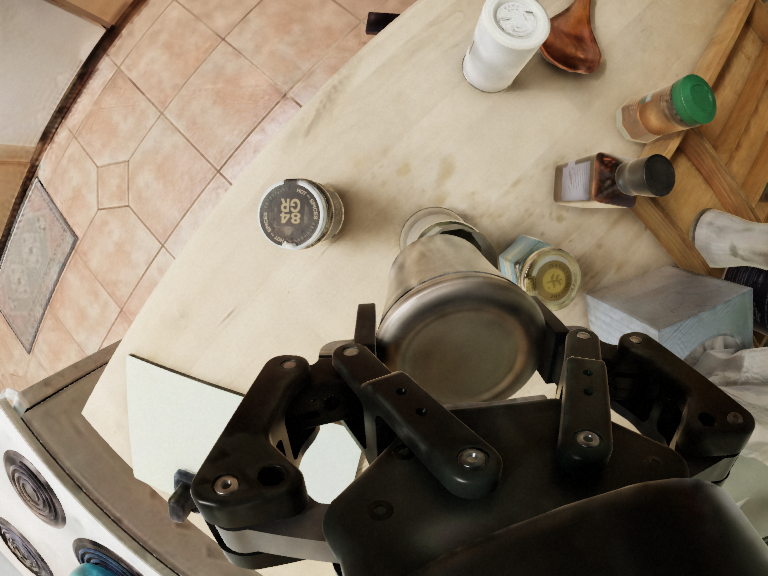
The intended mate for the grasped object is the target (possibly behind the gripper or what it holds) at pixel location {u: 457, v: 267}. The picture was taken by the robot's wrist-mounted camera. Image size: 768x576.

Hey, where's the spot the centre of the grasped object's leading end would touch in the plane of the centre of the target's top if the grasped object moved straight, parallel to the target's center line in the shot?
x=436, y=276
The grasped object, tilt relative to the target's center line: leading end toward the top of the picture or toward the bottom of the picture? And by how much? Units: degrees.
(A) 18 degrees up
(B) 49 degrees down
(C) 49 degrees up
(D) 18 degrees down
A
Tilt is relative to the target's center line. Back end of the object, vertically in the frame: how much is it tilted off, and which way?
18°, down
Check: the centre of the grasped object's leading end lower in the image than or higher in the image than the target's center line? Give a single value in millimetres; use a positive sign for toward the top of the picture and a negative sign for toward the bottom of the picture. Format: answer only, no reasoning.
-4.7
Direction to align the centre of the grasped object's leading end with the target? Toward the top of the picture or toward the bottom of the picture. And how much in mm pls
Up, 4.7 mm
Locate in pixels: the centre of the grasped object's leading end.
x=438, y=279
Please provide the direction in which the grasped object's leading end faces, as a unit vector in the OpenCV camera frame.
[-0.04, -0.49, 0.87]
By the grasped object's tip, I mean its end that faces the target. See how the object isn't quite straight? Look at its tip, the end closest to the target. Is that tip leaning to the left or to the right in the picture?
Left
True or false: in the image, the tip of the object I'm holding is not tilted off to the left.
False
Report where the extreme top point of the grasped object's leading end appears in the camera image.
x=441, y=232
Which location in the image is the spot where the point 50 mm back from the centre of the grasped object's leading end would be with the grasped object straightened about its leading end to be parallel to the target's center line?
x=448, y=303
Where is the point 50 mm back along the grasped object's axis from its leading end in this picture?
x=458, y=342
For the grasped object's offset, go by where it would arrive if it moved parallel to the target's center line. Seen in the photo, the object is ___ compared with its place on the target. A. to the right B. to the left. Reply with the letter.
B
